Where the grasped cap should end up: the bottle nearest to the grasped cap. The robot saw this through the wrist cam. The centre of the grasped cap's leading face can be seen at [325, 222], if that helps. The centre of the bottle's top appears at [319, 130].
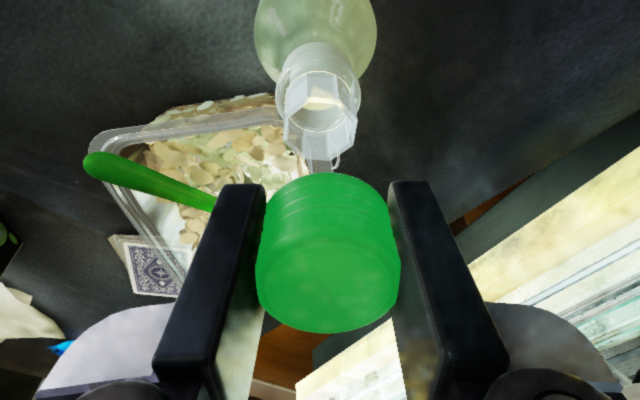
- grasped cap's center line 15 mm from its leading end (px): [328, 277]
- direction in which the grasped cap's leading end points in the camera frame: [-0.01, -0.57, 0.82]
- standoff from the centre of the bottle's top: 31 mm
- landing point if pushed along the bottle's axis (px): [321, 136]
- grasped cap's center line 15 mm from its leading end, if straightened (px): [328, 285]
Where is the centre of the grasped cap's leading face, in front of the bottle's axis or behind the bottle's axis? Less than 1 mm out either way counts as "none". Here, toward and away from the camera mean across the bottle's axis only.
behind
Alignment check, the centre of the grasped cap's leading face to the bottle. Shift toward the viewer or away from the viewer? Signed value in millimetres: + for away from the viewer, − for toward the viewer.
-2
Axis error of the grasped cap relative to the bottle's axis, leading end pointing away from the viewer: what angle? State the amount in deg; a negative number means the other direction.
9
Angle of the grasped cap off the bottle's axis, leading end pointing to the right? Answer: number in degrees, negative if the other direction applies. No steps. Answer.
0
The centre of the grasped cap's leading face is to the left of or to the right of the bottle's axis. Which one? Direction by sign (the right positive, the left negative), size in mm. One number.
0
